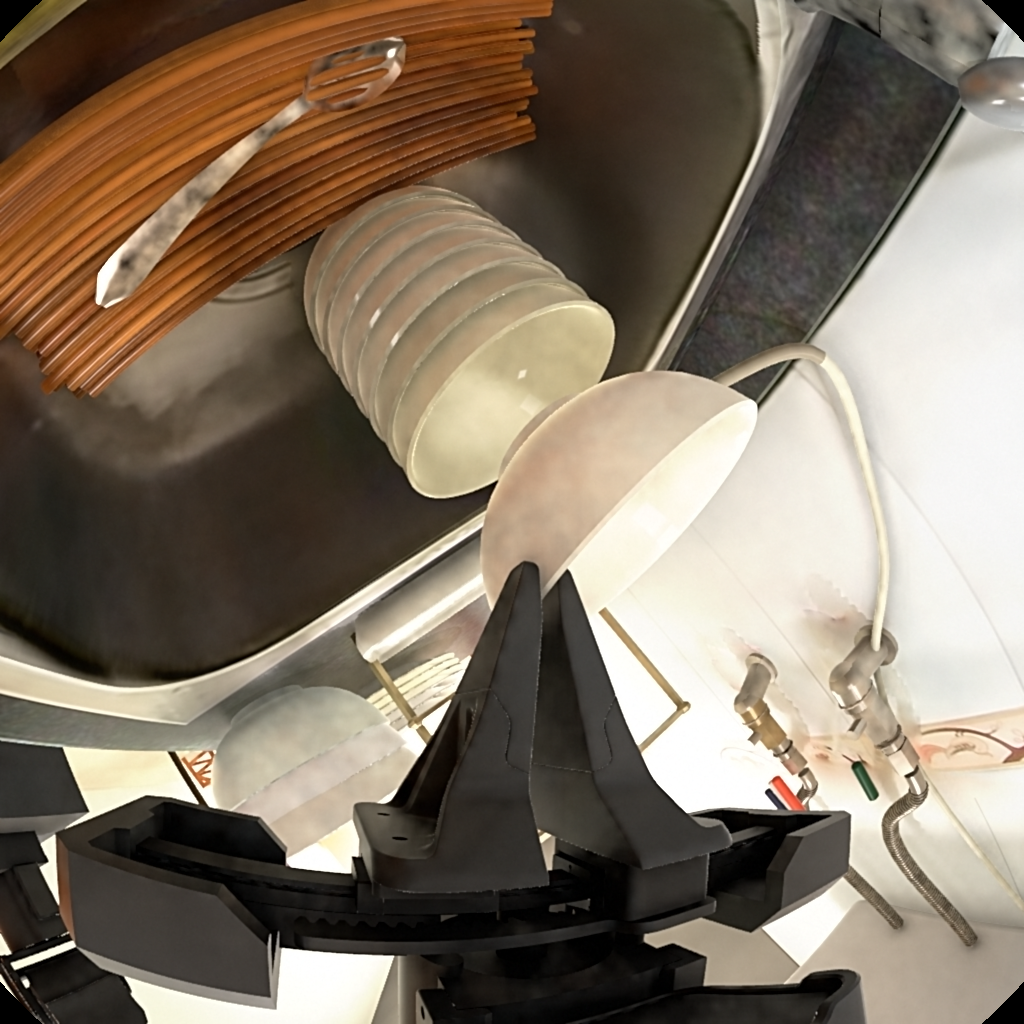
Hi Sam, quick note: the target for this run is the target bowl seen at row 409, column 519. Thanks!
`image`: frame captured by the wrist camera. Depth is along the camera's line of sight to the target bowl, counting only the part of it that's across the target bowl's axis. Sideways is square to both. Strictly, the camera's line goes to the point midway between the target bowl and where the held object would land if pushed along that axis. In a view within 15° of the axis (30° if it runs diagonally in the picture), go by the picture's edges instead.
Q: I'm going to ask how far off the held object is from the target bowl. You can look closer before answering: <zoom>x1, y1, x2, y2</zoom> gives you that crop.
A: <zoom>290, 170, 780, 660</zoom>
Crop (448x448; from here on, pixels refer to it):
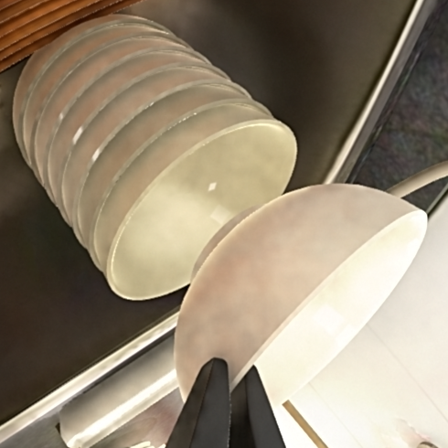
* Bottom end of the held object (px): (237, 252)
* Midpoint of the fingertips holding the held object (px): (223, 364)
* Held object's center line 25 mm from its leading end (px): (279, 292)
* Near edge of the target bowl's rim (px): (167, 173)
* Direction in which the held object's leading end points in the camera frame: [-0.63, -0.67, 0.39]
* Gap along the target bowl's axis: 31 mm
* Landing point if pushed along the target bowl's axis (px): (192, 204)
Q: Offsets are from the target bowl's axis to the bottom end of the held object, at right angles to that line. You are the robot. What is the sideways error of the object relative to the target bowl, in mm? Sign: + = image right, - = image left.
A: -1 mm
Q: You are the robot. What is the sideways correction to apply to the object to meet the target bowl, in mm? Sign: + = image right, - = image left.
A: +1 mm
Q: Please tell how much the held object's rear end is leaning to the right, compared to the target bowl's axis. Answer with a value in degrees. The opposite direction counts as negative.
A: 4
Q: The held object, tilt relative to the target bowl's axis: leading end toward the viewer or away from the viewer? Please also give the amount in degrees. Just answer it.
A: 6° away
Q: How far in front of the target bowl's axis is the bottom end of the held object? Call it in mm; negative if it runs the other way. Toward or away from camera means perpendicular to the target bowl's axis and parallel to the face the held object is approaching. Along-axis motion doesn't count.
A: 24
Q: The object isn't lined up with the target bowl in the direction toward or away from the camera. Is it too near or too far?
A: Too near
